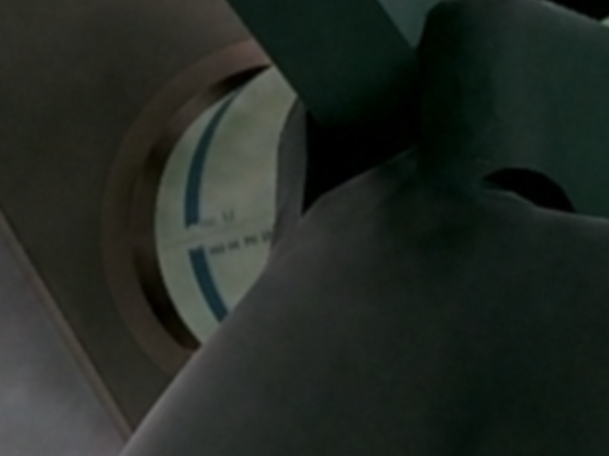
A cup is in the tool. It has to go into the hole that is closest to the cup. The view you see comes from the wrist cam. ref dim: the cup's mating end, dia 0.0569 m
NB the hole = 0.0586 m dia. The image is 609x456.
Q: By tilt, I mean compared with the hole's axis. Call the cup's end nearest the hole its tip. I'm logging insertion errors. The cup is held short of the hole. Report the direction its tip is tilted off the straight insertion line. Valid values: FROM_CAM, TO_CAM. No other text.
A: TO_CAM

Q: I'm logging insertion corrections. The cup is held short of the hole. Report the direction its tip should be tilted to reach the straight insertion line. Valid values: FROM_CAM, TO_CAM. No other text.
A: FROM_CAM

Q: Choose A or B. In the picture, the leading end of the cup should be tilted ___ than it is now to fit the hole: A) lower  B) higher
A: B

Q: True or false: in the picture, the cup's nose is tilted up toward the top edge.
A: False

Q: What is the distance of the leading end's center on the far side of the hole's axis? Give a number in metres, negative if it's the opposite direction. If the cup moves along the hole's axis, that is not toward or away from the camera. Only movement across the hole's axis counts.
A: -0.0037

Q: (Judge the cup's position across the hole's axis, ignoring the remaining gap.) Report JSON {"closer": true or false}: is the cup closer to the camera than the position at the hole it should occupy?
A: {"closer": true}
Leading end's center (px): (296, 233)
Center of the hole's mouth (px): (299, 223)
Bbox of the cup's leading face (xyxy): [154, 85, 417, 387]
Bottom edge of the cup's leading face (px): (275, 385)
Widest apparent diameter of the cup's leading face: 304 px
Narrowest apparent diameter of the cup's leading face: 259 px
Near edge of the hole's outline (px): (137, 178)
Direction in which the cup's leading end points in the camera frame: [-0.71, 0.19, 0.68]
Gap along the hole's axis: 0.0110 m
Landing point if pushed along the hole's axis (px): (277, 227)
